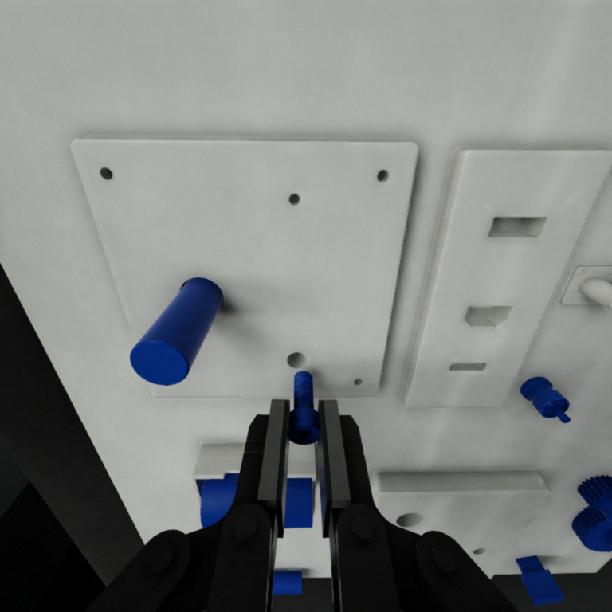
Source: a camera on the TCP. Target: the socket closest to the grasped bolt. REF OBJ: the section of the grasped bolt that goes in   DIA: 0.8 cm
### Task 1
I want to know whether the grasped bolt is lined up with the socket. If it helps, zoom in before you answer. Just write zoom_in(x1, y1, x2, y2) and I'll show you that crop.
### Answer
zoom_in(250, 340, 370, 460)
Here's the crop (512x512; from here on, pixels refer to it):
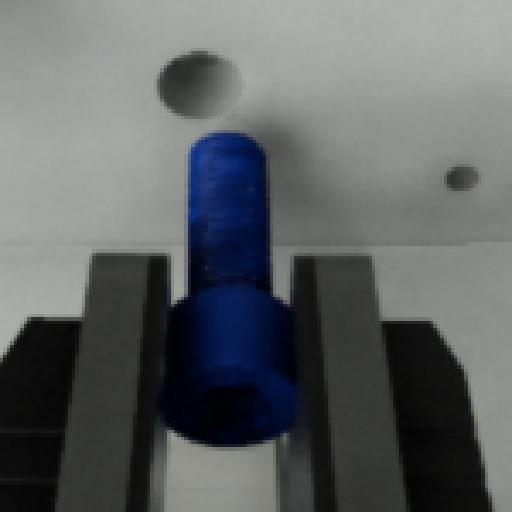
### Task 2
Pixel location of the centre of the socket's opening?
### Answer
(200, 87)
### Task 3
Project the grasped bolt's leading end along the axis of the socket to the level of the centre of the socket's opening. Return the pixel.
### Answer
(227, 120)
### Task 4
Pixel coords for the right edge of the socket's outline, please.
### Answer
(243, 87)
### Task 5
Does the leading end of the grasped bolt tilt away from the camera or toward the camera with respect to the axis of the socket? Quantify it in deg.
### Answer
toward, 6 degrees
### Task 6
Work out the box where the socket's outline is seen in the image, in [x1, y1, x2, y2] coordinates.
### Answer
[158, 53, 242, 120]
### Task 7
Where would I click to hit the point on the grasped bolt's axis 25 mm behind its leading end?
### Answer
(230, 375)
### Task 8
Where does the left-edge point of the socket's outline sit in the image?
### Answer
(158, 87)
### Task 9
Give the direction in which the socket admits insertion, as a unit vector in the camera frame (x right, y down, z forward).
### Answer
[-0.02, -0.48, 0.88]
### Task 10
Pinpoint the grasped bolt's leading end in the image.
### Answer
(227, 156)
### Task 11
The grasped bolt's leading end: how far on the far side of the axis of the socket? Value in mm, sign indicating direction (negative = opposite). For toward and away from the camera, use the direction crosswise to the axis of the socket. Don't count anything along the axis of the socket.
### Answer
+4
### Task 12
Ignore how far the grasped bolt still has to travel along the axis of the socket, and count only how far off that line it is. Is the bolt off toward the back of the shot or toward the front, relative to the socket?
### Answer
Toward the back
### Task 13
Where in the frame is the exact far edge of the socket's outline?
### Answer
(201, 120)
